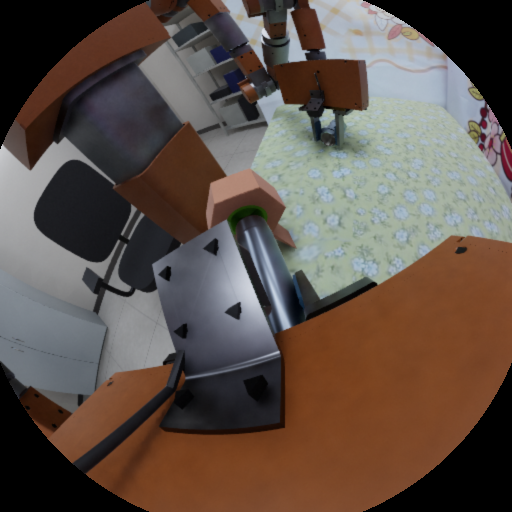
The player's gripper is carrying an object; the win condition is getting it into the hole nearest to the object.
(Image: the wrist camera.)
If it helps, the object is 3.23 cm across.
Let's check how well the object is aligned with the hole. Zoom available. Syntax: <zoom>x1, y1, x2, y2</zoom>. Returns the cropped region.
<zoom>170, 160, 350, 340</zoom>
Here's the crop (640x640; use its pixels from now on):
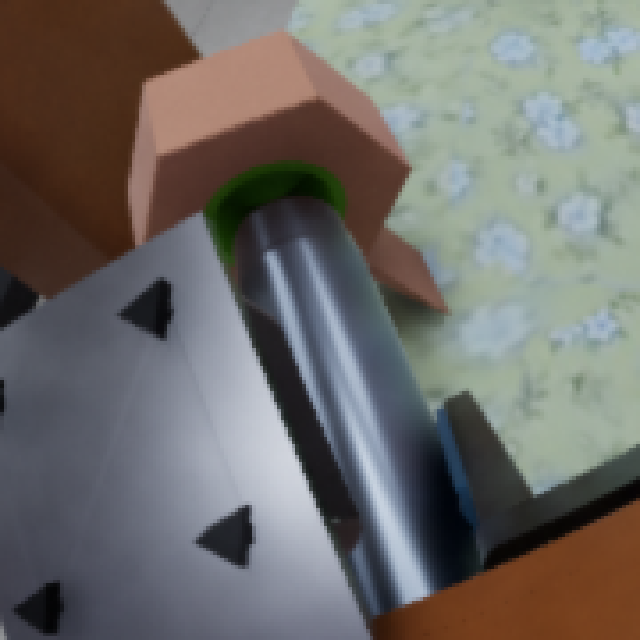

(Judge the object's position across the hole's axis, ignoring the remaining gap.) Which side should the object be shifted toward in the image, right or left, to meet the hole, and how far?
Left, 1.5 mm

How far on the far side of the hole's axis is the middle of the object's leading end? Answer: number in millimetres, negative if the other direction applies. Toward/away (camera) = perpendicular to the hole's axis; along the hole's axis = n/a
-6.4

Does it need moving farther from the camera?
Yes.
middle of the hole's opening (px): (274,218)
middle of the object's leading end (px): (286,235)
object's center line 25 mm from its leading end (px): (312,306)
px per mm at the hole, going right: 3.5
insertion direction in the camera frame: [-0.26, -0.80, 0.53]
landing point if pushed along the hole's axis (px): (274,202)
